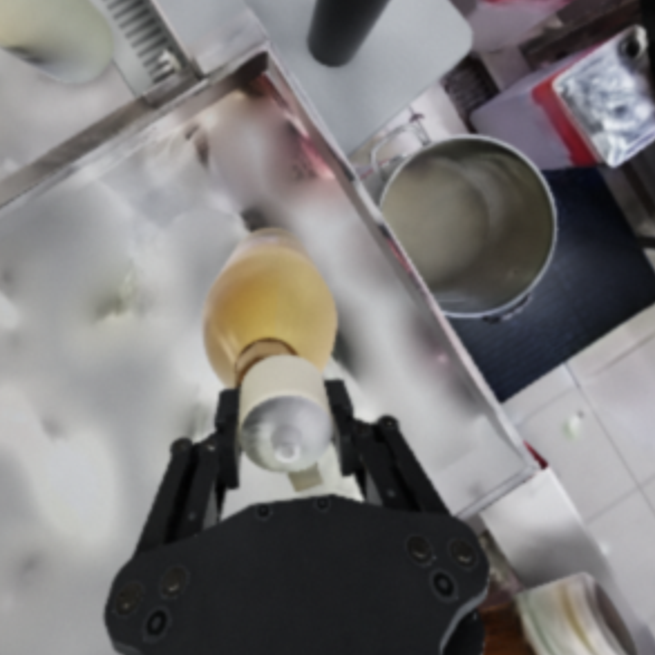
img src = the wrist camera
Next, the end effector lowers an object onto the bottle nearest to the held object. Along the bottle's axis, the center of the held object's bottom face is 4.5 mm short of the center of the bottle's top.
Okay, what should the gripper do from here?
Tilt the object's back end 11° toward the camera, pivoting on its leading end. Move the object 7 mm left. Then guide it straight on.
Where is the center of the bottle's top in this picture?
(267, 386)
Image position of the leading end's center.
(282, 390)
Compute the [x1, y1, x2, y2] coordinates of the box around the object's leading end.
[240, 352, 324, 426]
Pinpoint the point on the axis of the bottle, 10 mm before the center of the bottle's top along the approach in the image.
(267, 398)
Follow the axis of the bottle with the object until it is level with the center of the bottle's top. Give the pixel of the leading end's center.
(282, 385)
